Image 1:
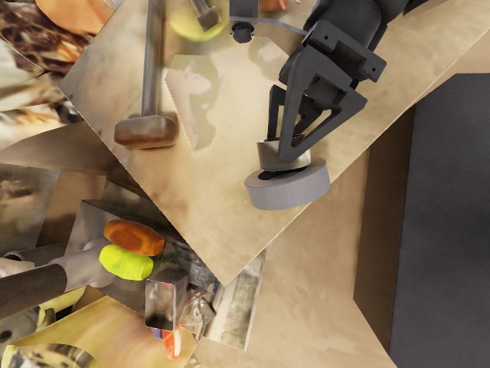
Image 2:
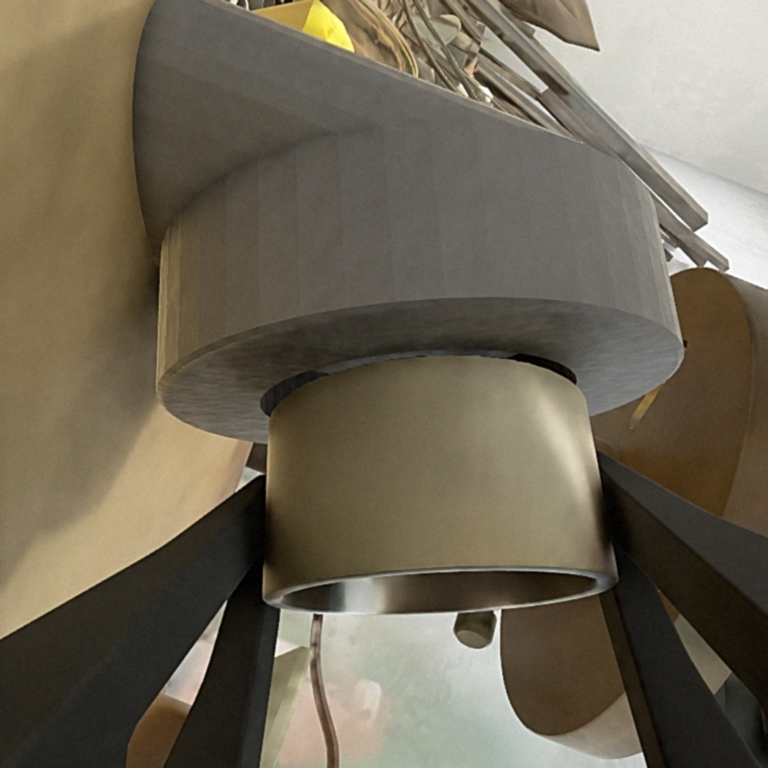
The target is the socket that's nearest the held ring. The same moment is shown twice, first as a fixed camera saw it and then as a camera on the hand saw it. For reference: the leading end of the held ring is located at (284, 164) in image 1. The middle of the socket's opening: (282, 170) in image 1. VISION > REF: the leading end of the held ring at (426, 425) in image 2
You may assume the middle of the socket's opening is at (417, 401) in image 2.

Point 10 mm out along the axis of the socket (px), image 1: (280, 161)
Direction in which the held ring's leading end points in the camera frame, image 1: [0.16, 0.95, 0.27]
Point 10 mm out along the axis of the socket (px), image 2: (421, 454)
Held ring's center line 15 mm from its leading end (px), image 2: (432, 507)
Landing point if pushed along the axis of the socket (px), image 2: (423, 396)
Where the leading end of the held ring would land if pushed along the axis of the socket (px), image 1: (285, 169)

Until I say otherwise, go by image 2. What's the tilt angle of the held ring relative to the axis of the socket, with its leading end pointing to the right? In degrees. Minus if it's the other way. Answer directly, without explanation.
+1

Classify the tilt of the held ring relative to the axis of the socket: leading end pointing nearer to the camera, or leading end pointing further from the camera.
Further

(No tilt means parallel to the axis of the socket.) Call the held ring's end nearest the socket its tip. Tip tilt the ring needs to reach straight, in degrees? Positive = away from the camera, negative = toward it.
-9°

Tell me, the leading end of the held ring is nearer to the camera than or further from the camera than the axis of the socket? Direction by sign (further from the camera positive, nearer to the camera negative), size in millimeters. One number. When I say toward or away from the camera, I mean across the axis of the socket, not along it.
-4

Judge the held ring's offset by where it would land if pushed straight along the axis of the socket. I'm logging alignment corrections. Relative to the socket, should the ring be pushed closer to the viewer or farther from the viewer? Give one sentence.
It should be pushed farther from the viewer.

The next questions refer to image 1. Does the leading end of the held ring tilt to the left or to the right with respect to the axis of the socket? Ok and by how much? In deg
8° left

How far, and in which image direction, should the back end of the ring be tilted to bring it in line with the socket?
8° to the left
